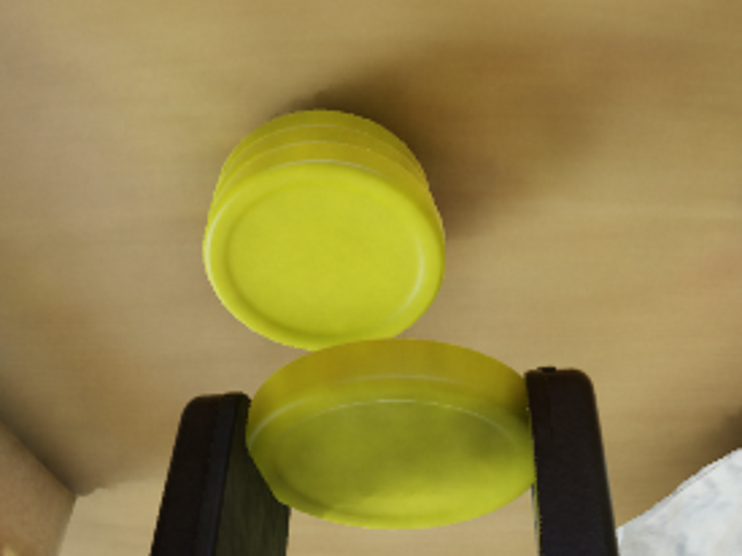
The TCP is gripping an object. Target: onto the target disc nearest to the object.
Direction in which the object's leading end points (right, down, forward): [0.01, -0.75, 0.66]
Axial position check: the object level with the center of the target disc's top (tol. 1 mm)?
No
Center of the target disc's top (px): [323, 268]
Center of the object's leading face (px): [396, 425]
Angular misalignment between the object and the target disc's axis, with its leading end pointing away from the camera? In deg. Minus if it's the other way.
-7
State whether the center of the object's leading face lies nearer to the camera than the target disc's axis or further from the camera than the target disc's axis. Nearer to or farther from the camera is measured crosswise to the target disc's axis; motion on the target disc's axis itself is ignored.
Further
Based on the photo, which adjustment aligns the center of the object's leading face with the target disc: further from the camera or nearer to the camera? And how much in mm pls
Nearer, 2.3 mm
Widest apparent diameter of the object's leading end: 295 px
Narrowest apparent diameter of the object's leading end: 158 px
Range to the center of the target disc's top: 9.2 cm
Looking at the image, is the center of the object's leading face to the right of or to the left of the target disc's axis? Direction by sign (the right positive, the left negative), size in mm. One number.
9.4
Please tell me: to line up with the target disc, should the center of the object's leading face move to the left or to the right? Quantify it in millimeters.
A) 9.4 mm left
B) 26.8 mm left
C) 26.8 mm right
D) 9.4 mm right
A
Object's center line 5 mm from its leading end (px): [396, 466]
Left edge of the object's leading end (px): [249, 418]
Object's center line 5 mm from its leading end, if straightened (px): [396, 463]
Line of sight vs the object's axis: 58 degrees
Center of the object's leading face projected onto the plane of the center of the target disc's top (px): [394, 285]
